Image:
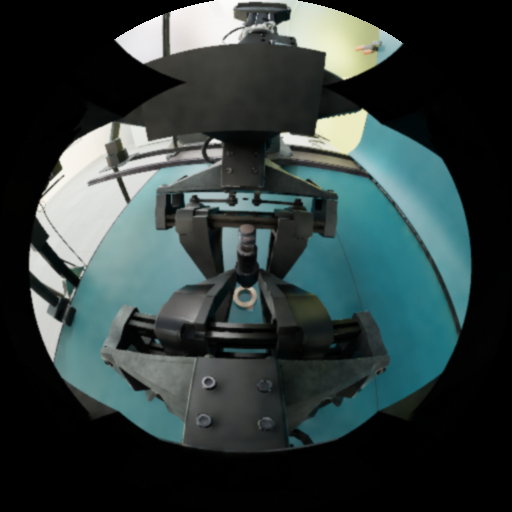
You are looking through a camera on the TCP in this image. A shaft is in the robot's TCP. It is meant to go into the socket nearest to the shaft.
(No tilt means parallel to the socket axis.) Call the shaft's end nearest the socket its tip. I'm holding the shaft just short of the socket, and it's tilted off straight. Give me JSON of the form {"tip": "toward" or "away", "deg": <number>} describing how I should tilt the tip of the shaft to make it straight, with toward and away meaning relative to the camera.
{"tip": "away", "deg": 2}

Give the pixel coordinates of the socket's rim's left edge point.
[237, 296]

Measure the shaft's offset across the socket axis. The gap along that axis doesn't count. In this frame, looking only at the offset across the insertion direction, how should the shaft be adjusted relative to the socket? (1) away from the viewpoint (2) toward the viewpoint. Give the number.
2

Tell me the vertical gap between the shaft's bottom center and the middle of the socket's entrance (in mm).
20 mm

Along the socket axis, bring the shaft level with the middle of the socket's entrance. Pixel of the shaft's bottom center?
[247, 293]

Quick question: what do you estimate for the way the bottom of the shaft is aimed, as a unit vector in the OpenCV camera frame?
[-0.04, 0.66, 0.75]

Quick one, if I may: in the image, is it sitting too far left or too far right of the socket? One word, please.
right

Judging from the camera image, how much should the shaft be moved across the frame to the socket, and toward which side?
2 mm toward the left

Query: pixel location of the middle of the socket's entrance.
[244, 295]

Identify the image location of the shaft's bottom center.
[246, 283]

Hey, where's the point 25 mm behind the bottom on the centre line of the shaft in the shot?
[246, 267]

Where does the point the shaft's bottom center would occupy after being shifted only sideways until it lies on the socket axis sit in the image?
[244, 286]
